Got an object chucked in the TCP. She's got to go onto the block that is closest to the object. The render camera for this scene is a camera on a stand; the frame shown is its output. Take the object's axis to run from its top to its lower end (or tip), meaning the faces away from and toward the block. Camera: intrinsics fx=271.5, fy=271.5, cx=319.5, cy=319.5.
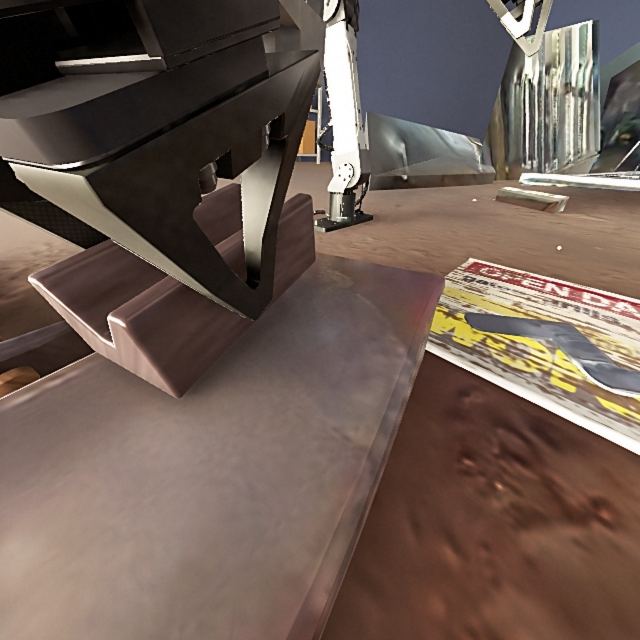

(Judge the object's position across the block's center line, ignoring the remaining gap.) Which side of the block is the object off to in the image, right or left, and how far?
Left, 26.1 mm
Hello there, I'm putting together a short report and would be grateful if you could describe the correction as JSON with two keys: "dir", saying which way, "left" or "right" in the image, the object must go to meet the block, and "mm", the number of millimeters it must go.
{"dir": "right", "mm": 26.1}
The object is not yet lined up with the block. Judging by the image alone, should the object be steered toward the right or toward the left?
Toward the right
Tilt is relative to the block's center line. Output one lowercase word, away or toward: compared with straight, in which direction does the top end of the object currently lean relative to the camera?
toward
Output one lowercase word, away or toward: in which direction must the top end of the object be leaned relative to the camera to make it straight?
away
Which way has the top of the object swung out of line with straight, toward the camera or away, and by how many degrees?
Toward the camera, 10°
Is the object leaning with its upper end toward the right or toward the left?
Its upper end is leaning toward the left.
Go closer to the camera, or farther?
Closer.
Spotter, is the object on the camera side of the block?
No
